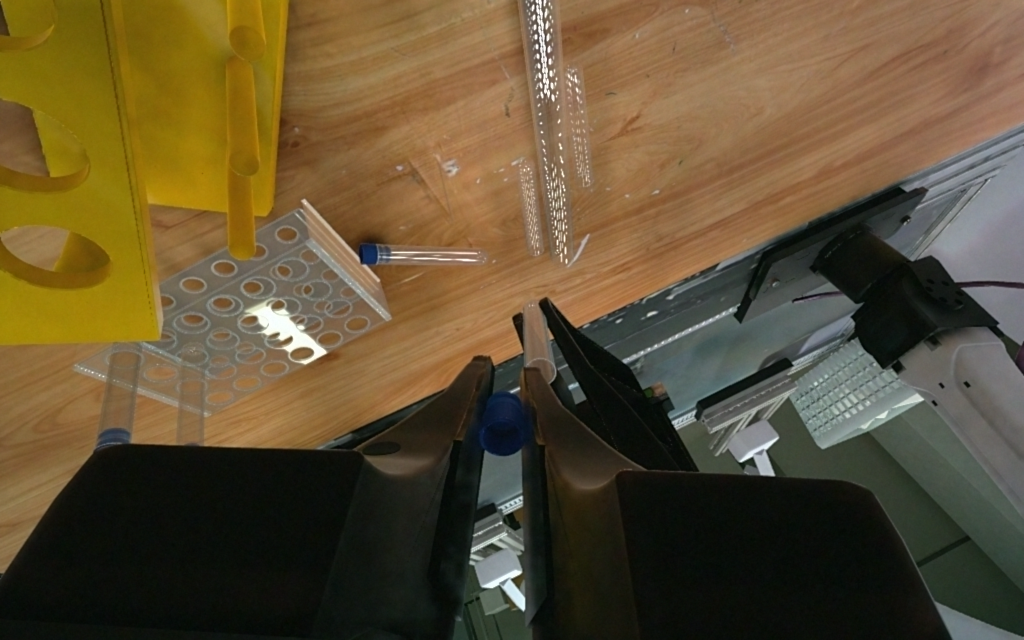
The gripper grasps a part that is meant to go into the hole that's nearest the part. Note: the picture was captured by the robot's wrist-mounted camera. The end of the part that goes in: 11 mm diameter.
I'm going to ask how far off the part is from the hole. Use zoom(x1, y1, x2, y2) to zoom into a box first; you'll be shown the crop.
zoom(410, 280, 600, 470)
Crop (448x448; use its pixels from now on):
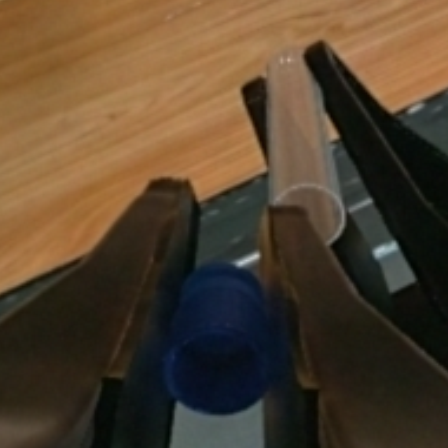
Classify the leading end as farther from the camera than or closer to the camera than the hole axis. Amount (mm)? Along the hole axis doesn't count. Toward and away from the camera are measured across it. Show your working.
Leading end at (222, 291), hole at (306, 217)
Gap along the axis ≈ 30.3 mm
Pushed straight in, it lands at (228, 190)
Its miss has a component of 29.5 px closer to the camera
Scale that way ≈ 5.57 px/mm
Offset = 29.5 / 5.57 = 5.3 mm
So: Closer, 5.3 mm
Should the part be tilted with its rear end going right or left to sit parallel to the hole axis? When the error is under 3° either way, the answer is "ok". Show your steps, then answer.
Leading end at (222, 291)
10 mm back along its center line: (219, 338)
If it were straight, that would be at (220, 335)
The difference has a component of 1.1 px left
At about 8.12 px/mm, that's 1.1 / 8.12 = 0.1 mm
Its rear end leans asin(0.1 / 10) = 1° that way, so its leading end points right
So: ok
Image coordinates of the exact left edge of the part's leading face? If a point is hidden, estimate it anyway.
(181, 292)
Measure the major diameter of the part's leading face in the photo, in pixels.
83 px
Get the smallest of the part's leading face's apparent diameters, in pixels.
69 px
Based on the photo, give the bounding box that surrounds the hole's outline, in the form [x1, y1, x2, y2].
[271, 186, 341, 248]
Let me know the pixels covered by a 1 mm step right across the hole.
6.2
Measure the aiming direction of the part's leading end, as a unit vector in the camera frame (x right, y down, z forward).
[0.02, -0.39, 0.92]
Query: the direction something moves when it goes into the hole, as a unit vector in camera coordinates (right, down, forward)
[0.01, -0.35, 0.94]
